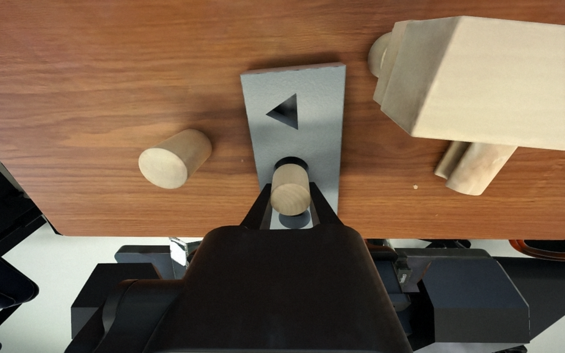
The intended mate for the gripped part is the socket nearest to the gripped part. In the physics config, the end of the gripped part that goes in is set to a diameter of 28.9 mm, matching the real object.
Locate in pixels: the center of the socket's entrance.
(291, 172)

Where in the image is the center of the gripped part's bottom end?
(290, 178)

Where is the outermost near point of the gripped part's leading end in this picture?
(290, 163)

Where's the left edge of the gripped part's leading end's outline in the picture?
(272, 178)

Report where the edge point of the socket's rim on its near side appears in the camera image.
(291, 156)

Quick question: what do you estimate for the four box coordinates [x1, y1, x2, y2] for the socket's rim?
[272, 156, 309, 187]

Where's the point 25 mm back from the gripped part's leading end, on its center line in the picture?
(290, 197)

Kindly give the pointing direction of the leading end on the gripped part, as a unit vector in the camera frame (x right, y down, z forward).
[0.03, -0.53, 0.85]

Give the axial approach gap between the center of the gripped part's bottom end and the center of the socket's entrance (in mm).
5.1 mm

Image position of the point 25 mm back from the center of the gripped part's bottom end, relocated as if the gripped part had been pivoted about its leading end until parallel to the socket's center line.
(290, 197)

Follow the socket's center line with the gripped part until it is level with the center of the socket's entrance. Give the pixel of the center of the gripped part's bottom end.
(290, 175)

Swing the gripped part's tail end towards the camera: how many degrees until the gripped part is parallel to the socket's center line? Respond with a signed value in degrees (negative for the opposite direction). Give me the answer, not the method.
-1

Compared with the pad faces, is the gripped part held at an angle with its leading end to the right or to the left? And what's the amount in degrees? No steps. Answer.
0°

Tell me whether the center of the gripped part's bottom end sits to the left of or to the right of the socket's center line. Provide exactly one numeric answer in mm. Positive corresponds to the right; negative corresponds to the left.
-0.5

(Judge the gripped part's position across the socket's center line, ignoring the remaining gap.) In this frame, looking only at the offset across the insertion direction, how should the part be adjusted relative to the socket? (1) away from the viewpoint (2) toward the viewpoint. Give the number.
2

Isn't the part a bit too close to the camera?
No
